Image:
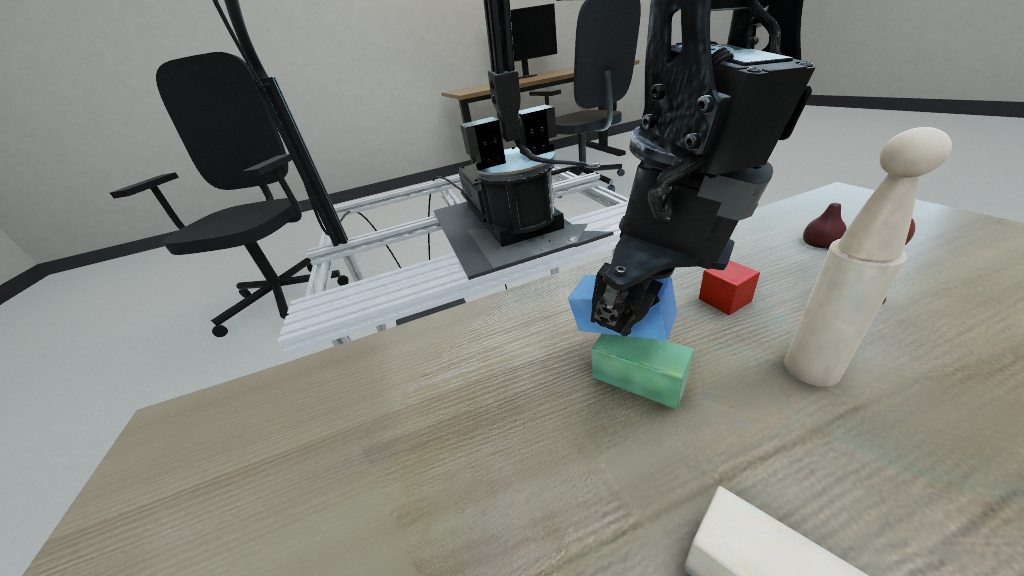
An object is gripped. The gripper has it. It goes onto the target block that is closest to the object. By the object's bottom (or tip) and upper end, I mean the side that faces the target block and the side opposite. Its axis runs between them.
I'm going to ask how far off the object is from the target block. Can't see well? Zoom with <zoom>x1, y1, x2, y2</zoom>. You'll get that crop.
<zoom>480, 190, 720, 430</zoom>
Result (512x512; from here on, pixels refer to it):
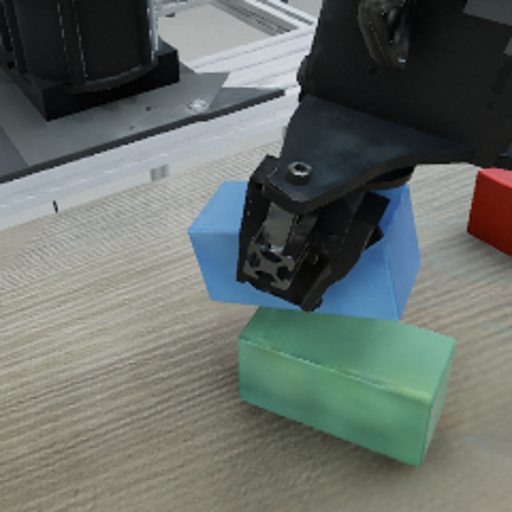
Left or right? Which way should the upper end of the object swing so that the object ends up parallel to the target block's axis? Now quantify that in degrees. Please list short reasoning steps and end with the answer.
Bottom at (312, 283)
10 mm back along its center line: (306, 257)
If it were straight, that would be at (313, 257)
The difference has a component of 7.6 px left
At about 3.46 px/mm, that's 7.6 / 3.46 = 2.2 mm
Its upper end leans asin(2.2 / 10) = 13° that way, so its bottom points right
So: 13 deg right
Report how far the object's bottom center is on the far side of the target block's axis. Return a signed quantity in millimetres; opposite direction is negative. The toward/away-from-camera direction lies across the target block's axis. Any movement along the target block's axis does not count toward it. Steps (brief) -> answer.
Bottom at (312, 283), target block at (343, 336)
Gap along the axis ≈ 14.0 mm
Pushed straight on, it lands at (310, 316)
Its miss has a component of 17.0 px farther from the camera
Scale that way ≈ 2.19 px/mm
Offset = 17.0 / 2.19 = 7.8 mm
So: 7.8
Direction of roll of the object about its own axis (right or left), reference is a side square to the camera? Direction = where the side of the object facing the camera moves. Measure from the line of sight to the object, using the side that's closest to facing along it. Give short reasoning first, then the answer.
Across its bottom, its midline runs from (228, 274) to (411, 293)
Square to the camera, that would run from (220, 302) to (411, 262)
So it's rolled about 28° left
So: left
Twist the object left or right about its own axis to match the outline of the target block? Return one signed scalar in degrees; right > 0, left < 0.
-1
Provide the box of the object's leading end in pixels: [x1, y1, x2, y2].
[209, 248, 424, 326]
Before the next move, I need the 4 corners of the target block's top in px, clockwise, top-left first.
(273, 282), (458, 336), (432, 404), (235, 336)
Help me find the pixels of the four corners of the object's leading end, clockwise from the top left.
(244, 248), (424, 262), (398, 326), (209, 301)
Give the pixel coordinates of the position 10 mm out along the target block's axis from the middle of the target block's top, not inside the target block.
(345, 312)
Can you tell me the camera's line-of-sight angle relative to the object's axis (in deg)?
52
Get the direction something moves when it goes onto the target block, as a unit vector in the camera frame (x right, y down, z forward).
[0.15, 0.82, 0.55]
